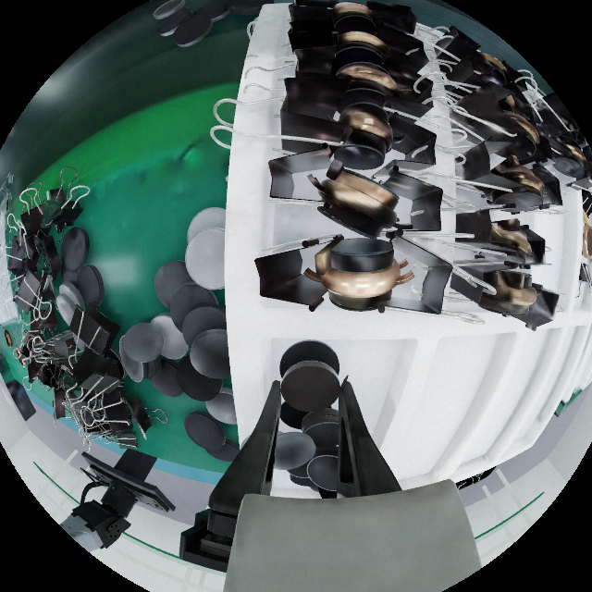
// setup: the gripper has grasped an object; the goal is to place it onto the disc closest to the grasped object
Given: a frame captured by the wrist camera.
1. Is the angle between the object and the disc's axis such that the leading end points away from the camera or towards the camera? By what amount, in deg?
0°

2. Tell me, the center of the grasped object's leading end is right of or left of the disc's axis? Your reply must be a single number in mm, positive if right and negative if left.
0.0

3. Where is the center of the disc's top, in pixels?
(310, 369)

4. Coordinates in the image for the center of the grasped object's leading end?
(310, 384)

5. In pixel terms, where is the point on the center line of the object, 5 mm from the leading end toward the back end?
(310, 389)

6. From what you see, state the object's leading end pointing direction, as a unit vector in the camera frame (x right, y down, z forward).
[0.05, -0.25, 0.97]

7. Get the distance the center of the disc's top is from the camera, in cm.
15.2 cm

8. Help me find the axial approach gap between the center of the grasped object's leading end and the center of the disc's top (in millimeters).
15.7

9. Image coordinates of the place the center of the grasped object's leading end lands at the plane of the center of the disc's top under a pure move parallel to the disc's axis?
(310, 370)
